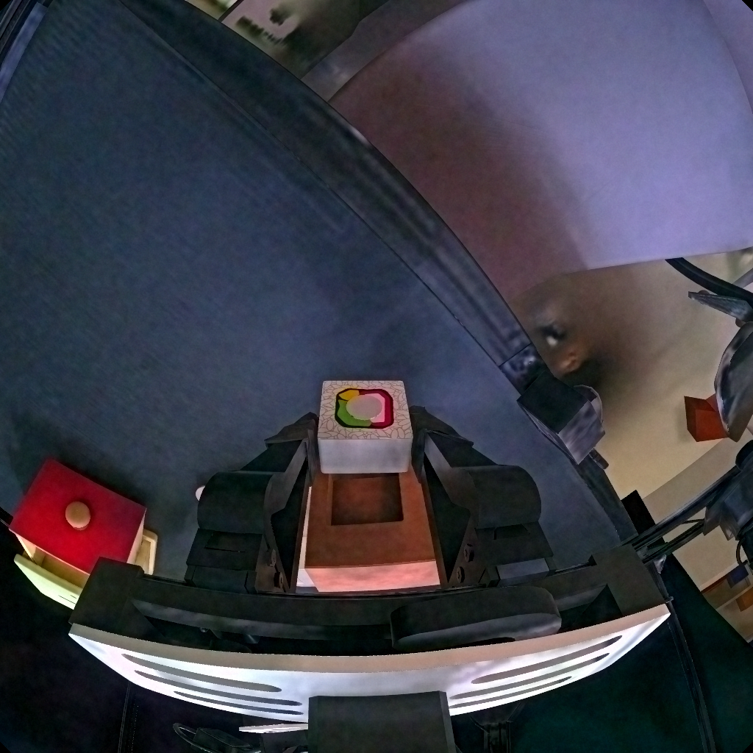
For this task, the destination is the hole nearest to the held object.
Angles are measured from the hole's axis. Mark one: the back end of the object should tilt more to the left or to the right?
left

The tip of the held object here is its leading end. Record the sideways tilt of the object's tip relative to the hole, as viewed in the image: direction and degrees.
Left, 7°

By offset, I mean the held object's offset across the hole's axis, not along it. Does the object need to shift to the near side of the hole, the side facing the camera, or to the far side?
near

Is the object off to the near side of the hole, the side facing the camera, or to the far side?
far

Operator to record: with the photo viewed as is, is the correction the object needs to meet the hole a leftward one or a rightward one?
Leftward

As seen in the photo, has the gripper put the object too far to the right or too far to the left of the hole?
It has put it too far to the right.
